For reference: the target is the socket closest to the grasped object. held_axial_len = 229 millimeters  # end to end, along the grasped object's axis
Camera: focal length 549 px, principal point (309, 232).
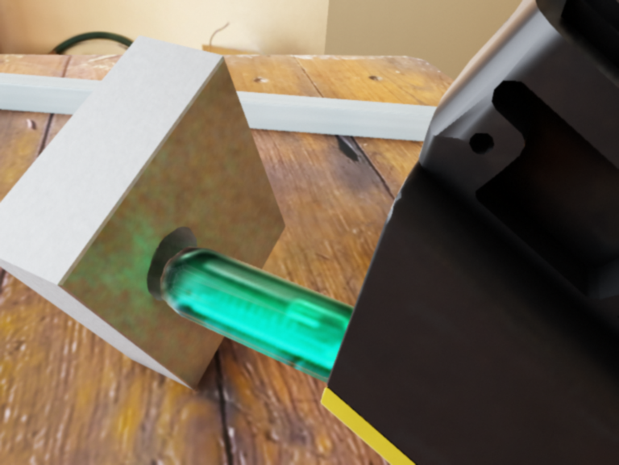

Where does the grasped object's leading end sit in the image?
(171, 271)

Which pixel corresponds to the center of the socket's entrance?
(173, 263)

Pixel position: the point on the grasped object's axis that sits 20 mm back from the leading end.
(236, 299)

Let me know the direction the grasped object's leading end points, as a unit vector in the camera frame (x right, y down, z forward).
[-0.89, -0.33, 0.31]

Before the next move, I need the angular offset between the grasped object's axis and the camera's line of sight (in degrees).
60

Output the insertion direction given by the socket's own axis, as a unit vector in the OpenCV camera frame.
[-0.89, -0.31, 0.34]

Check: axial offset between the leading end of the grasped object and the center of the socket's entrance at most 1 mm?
No

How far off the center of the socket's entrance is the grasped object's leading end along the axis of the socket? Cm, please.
0.4 cm

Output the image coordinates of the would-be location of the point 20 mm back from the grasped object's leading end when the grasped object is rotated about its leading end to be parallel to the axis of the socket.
(236, 298)

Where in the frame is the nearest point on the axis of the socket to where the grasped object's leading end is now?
(185, 268)

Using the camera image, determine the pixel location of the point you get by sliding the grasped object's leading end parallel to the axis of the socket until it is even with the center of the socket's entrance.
(159, 266)

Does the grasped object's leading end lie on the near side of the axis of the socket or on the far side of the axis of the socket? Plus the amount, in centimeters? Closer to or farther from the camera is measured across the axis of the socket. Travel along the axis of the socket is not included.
0.6 cm to the near side

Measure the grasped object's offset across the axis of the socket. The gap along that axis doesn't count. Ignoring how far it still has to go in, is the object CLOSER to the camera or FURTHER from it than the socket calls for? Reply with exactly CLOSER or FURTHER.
CLOSER

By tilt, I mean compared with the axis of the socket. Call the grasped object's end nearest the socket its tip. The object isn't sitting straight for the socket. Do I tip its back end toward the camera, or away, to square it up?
Toward

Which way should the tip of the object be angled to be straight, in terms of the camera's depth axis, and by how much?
Away from the camera, 2°
